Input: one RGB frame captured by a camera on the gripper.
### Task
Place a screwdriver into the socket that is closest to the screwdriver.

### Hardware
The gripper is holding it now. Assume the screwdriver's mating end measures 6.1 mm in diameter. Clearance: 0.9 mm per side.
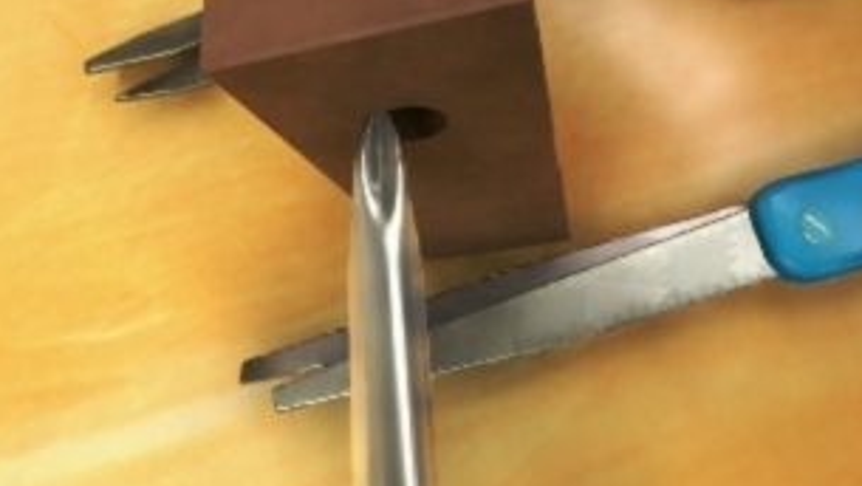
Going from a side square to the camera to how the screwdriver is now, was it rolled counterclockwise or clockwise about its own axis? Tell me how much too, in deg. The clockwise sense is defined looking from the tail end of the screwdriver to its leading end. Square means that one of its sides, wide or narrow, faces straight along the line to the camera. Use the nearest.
counterclockwise, 2°
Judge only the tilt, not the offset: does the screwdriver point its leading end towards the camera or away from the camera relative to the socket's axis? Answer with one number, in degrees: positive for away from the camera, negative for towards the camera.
4
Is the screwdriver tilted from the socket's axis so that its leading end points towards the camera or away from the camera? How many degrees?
away, 4°
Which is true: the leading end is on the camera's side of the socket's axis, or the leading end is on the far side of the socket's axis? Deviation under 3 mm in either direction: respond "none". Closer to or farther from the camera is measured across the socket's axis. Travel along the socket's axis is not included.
camera's side
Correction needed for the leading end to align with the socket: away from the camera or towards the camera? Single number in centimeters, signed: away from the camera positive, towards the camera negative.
0.39
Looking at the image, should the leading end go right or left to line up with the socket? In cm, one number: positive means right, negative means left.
0.29
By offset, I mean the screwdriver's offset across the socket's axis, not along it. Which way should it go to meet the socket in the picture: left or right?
Right
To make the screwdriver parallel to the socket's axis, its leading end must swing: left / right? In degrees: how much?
left, 1°
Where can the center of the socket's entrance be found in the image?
(408, 125)
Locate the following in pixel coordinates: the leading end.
(378, 118)
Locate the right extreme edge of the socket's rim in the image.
(448, 121)
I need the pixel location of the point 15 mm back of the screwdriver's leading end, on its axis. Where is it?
(385, 277)
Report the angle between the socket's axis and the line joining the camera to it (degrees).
65°
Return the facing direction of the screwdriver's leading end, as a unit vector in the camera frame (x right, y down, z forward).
[-0.07, -0.87, 0.49]
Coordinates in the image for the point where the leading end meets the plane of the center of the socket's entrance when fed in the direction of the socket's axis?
(377, 109)
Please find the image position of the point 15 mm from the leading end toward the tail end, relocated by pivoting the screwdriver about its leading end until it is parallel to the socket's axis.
(389, 280)
